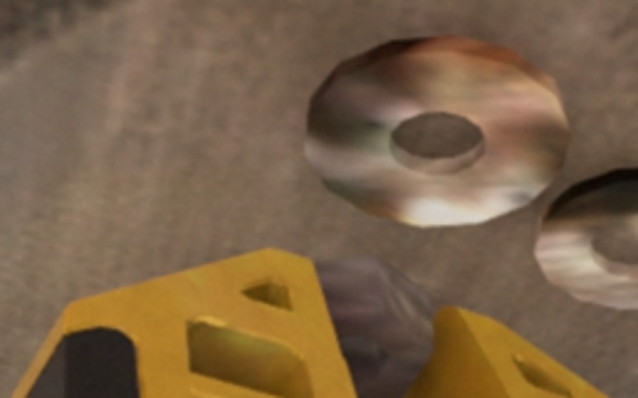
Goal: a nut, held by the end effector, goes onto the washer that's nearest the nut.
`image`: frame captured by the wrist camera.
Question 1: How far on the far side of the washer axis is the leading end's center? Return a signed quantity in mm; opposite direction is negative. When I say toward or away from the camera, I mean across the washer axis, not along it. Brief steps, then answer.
Leading end at (345, 307), washer at (437, 144)
Gap along the axis ≈ 21.0 mm
Pushed straight on, it lands at (350, 149)
Its miss has a component of 6.2 px farther from the camera
Scale that way ≈ 5.78 px/mm
Offset = 6.2 / 5.78 = 1.1 mm
=> 1.1
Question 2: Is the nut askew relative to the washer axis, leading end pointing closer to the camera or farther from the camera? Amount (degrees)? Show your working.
If it were straight, the nut would be seen about 56° from end-on
It's seen about 51° from end-on
Its rear end leans 56 - 51 = 5° closer to the camera, so its leading end points farther from the camera
=> Farther, 5°
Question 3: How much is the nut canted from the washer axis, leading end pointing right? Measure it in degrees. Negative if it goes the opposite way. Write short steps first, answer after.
Leading end at (345, 307)
10 mm back along its center line: (348, 387)
If it were straight, that would be at (343, 392)
The difference has a component of 4.9 px right
At about 10.21 px/mm, that's 4.9 / 10.21 = 0.5 mm
Its rear end leans asin(0.5 / 10) = 3° that way, so its leading end points left
=> -3
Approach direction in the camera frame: [0.00, -0.74, 0.68]
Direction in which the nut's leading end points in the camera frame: [-0.05, -0.68, 0.74]
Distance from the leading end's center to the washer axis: 9.7 mm
